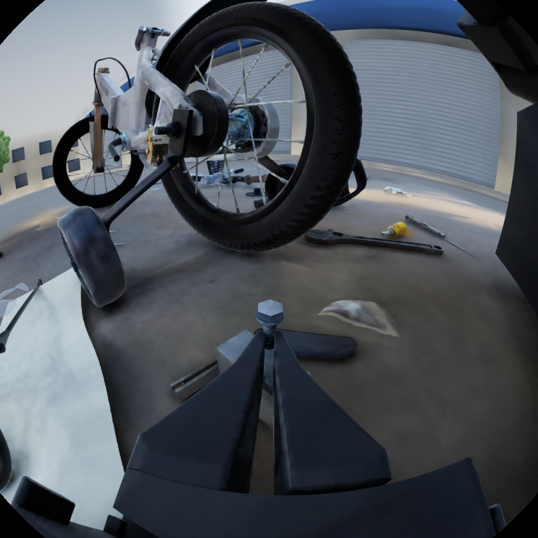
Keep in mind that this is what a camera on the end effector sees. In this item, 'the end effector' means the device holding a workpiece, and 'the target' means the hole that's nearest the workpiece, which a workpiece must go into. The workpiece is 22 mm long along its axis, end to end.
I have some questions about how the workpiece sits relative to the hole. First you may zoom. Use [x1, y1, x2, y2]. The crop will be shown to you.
[200, 280, 340, 420]
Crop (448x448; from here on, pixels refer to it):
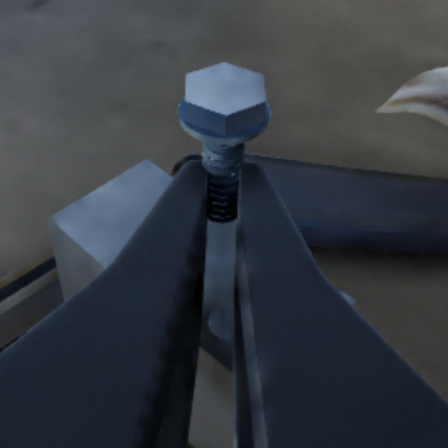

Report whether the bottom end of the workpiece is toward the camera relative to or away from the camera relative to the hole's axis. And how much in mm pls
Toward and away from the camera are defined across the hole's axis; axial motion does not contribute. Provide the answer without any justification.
8 mm away

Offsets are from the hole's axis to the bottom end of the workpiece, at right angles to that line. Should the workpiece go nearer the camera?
Yes

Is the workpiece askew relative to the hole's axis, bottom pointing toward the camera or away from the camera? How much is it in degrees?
0.7° toward

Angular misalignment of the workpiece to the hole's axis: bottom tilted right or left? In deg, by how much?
0.8° left
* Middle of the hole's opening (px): (230, 322)
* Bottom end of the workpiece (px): (221, 209)
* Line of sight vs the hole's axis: 36.1°
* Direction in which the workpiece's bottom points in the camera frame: [-0.02, 0.89, 0.45]
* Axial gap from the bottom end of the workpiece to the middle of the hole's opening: 17 mm
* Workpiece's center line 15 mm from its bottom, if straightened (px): (222, 129)
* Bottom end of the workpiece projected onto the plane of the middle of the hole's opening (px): (221, 281)
